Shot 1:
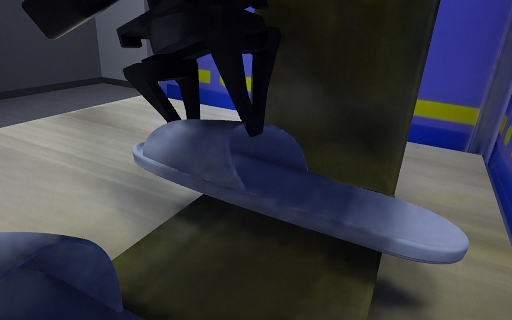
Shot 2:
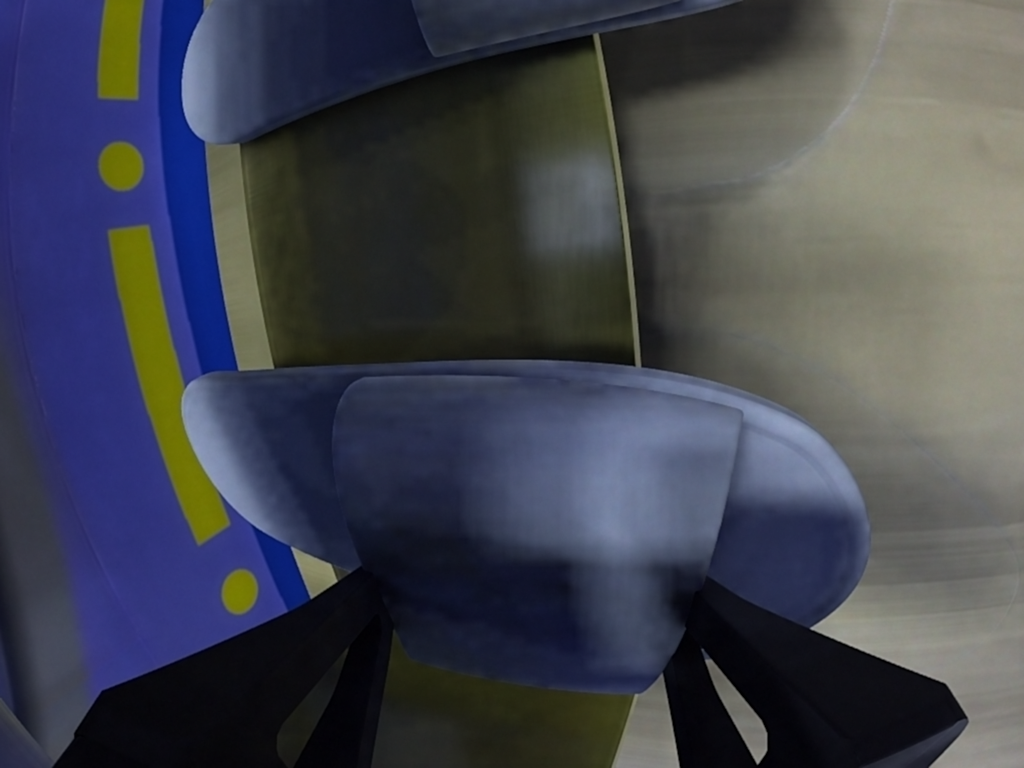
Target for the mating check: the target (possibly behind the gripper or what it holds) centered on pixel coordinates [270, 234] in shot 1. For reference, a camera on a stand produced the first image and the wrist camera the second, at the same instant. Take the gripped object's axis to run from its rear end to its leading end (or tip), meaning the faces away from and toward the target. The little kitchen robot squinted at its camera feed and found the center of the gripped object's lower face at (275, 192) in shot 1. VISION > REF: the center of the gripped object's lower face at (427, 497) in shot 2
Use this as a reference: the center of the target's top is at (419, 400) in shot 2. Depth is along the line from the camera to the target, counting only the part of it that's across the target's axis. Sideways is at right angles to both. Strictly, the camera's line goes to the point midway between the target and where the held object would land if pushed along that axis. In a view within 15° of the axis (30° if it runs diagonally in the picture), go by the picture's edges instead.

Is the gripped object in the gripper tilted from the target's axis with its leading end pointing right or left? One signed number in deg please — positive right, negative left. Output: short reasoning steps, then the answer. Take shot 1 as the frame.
Leading end at (275, 192)
50 mm back along its center line: (287, 129)
If it were straight, that would be at (280, 131)
The difference has a component of 6.5 px right
At about 1.37 px/mm, that's 6.5 / 1.37 = 4.7 mm
Its rear end leans asin(4.7 / 50) = 5° that way, so its leading end points left
Answer: -5

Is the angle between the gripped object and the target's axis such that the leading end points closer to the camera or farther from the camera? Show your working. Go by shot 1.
If it were straight, the gripped object would be seen about 62° from end-on
It's seen about 72° from end-on
Its rear end leans 72 - 62 = 10° farther from the camera, so its leading end points closer to the camera
Answer: Closer

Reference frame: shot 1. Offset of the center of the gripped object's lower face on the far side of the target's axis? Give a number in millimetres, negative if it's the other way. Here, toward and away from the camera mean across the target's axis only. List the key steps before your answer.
Shot 1: leading end at (275, 192), target at (270, 234)
Shot 2: leading end at (427, 497), target at (419, 400)
Let g be the gap along the axis, d the offset away from shot 1's camera, and s the offset to the right in shot 1
s ≈ 1.2 mm
In shot 1 it looks 31.7 mm out along the axis: 0.83 g + 0.56 d = 31.7
In shot 2 it looks 28.6 mm across the axis (down is positive): 1.0 d - 0.07 s = 28.6
Solving: g = 18.8 mm, d = 28.7 mm
Answer: 28.7
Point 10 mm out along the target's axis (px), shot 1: (271, 222)
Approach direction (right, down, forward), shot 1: [-0.05, 0.92, 0.38]
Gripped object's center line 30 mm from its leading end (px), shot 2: (377, 559)
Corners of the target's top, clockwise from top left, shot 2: (239, 149), (591, 19), (642, 668), (345, 604)
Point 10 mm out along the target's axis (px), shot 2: (403, 410)
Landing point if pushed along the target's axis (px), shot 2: (454, 472)
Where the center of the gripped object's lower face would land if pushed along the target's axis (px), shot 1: (273, 213)

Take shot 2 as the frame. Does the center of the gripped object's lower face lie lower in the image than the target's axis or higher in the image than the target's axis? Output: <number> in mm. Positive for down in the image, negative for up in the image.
28.0

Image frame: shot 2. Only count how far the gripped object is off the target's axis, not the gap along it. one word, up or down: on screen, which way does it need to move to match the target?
up
